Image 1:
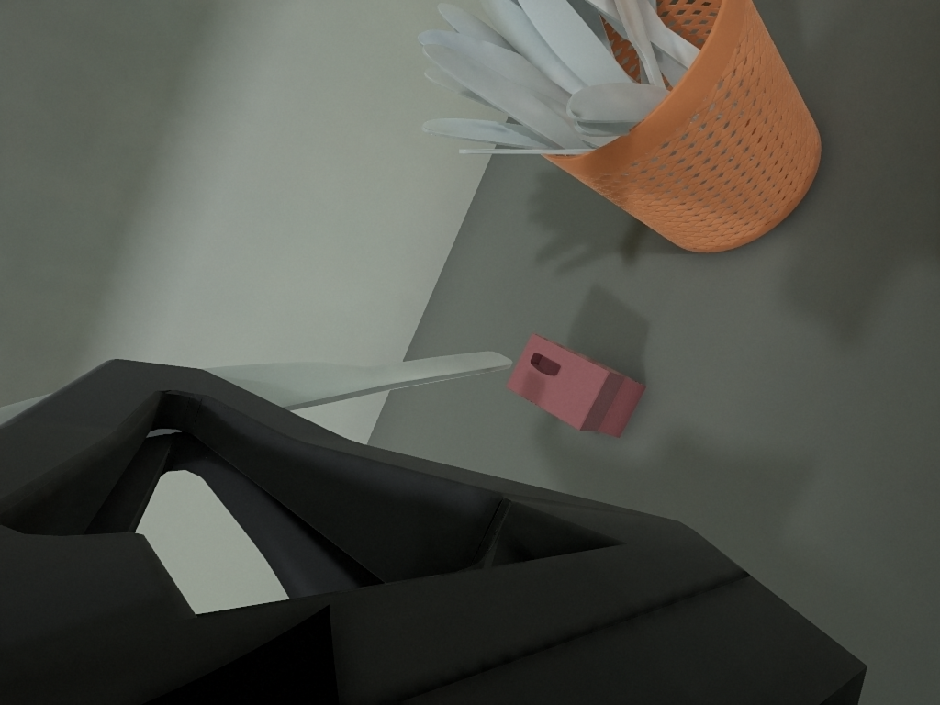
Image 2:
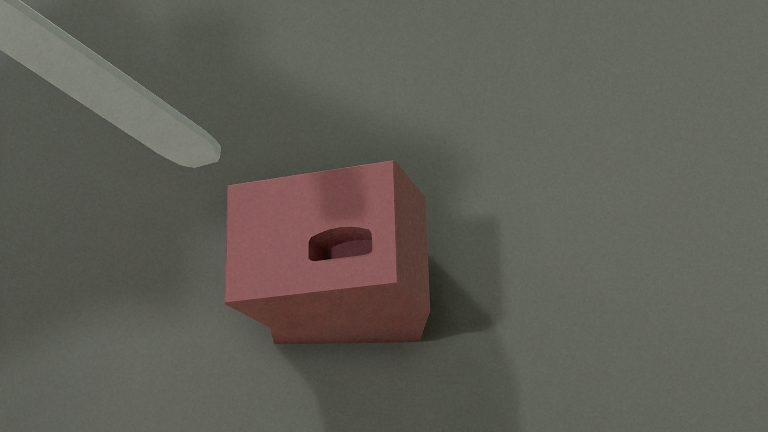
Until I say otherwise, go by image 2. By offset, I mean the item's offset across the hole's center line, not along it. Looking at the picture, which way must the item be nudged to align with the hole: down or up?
Down

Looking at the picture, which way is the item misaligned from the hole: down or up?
Up

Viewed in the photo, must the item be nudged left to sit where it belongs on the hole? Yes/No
No

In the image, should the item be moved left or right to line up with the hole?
Right

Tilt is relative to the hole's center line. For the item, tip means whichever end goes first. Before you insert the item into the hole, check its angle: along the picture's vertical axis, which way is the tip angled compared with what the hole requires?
Down

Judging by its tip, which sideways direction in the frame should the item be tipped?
Left

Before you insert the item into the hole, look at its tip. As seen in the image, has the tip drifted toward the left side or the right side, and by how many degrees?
The right side, 11 degrees
